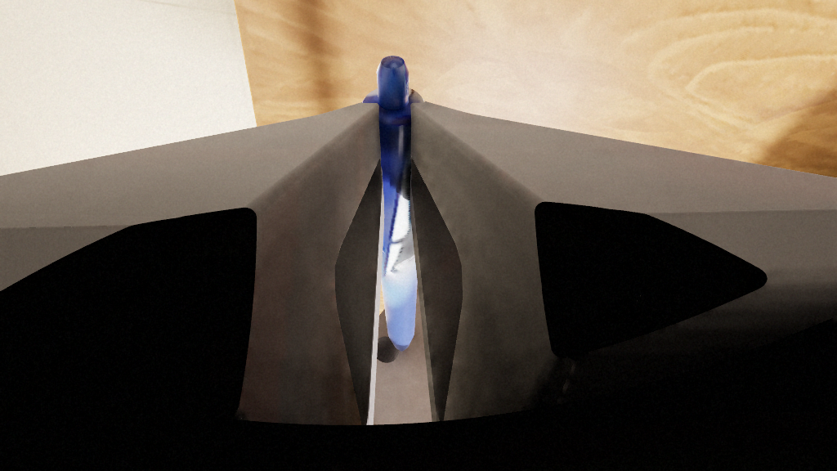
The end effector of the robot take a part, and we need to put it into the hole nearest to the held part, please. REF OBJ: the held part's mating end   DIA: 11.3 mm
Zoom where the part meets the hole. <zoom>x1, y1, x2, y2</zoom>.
<zoom>360, 300, 470, 410</zoom>
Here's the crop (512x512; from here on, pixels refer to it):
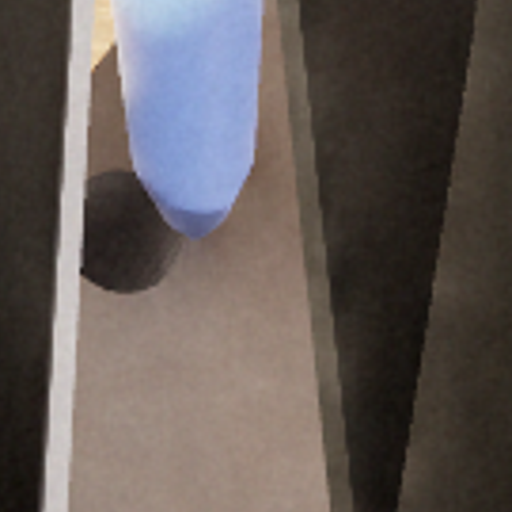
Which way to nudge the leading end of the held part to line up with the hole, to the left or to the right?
left
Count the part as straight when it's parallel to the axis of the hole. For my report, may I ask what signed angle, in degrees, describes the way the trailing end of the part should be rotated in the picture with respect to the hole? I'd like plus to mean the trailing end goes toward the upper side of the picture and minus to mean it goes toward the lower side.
+2°
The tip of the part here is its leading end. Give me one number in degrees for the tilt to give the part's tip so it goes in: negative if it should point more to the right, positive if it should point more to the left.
+15°
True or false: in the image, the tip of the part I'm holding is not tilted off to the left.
True
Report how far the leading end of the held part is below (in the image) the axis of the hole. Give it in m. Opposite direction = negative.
-0.0008
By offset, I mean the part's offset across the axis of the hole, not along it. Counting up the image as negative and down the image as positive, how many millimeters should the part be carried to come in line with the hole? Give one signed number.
+0.8 mm
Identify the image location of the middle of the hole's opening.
(123, 230)
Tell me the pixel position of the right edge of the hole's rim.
(184, 237)
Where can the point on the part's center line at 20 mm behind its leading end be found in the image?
(193, 150)
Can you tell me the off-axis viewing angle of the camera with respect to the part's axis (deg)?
19
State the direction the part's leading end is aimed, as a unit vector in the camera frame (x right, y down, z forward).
[-0.02, 0.58, 0.81]
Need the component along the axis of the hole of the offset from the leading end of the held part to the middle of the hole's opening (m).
0.0005
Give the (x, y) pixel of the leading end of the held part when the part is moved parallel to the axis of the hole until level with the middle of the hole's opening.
(194, 229)
